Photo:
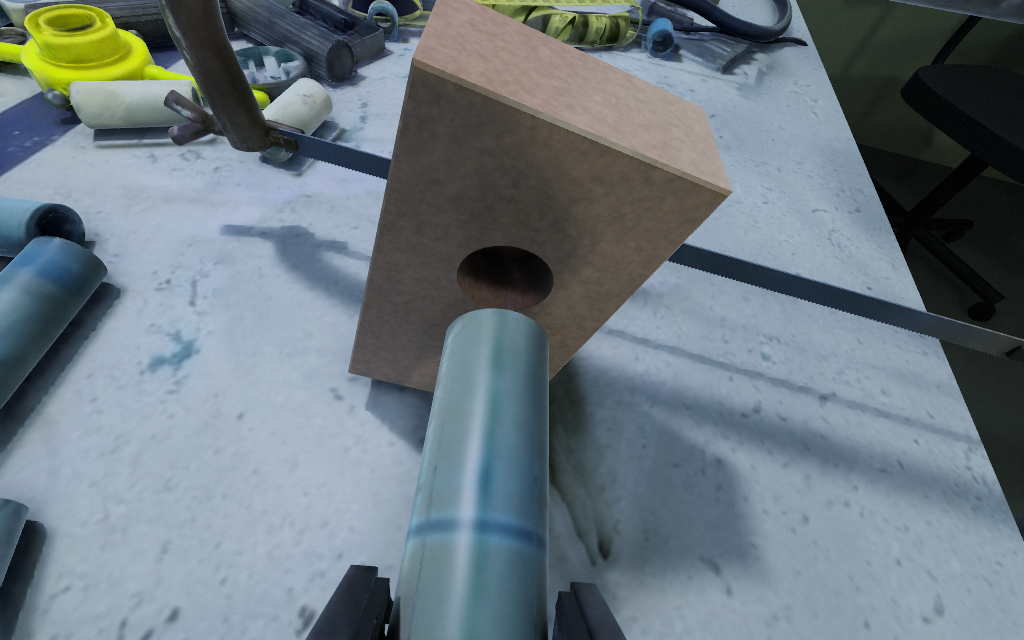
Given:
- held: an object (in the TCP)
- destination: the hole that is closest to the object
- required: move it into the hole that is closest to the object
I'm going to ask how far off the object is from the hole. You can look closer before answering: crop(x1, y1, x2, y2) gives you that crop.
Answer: crop(260, 40, 860, 640)
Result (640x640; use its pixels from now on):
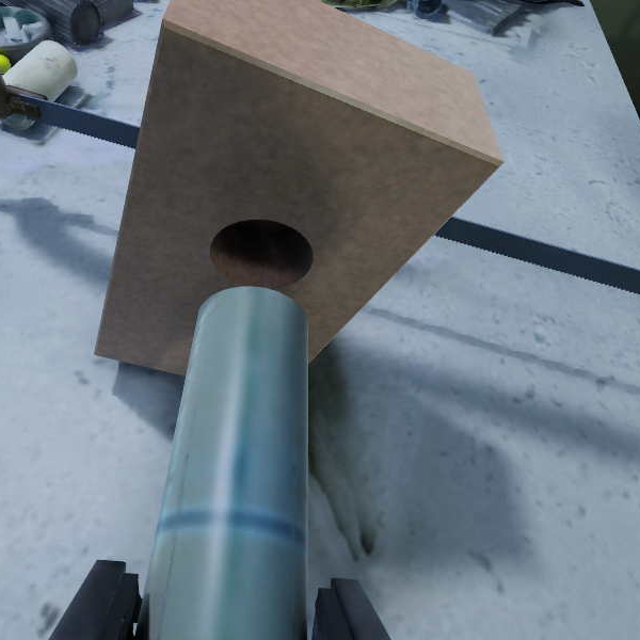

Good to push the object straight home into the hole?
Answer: Not yet. Swing the object's rear end 5° away from the camera, pivoting on its leading end. Then push it straight in.
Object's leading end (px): [253, 322]
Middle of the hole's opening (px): [261, 257]
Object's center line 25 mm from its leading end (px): [242, 426]
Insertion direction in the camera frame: [0.06, -0.80, 0.60]
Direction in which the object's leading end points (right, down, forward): [0.06, -0.75, 0.66]
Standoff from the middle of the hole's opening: 19.3 mm
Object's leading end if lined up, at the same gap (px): [255, 323]
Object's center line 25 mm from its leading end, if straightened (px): [242, 431]
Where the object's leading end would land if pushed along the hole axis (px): [259, 256]
